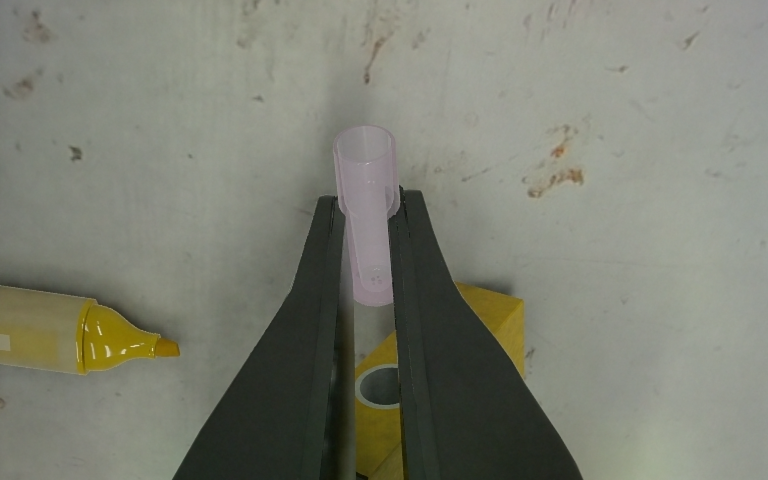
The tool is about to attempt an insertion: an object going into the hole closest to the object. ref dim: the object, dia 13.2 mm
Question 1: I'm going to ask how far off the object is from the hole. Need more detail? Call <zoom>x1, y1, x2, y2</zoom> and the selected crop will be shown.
<zoom>150, 0, 560, 410</zoom>
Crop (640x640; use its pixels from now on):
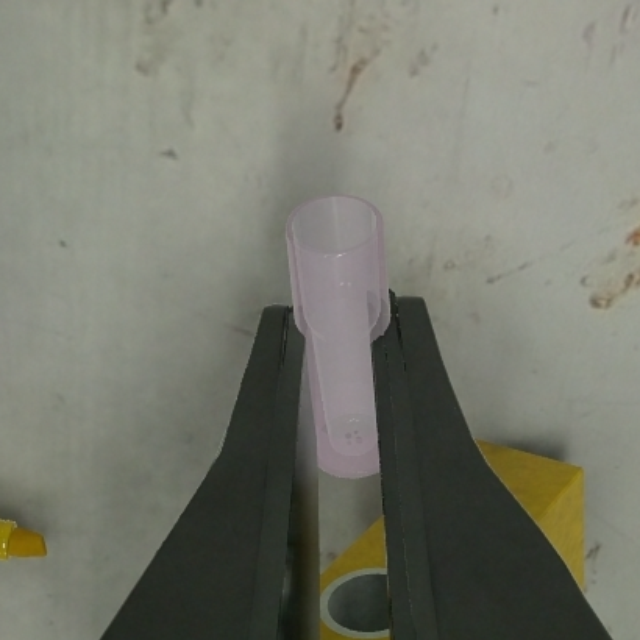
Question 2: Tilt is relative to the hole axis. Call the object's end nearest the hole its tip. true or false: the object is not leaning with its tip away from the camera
false
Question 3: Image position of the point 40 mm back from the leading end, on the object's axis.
(334, 222)
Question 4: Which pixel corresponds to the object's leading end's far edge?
(350, 409)
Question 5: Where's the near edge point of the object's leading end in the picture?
(357, 479)
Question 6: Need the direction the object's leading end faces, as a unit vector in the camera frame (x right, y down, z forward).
[0.05, 0.69, 0.72]
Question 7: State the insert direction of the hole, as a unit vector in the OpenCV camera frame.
[0.09, 0.87, 0.48]
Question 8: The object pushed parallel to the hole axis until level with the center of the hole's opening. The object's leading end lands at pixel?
(371, 602)
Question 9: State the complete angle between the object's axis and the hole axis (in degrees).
17°
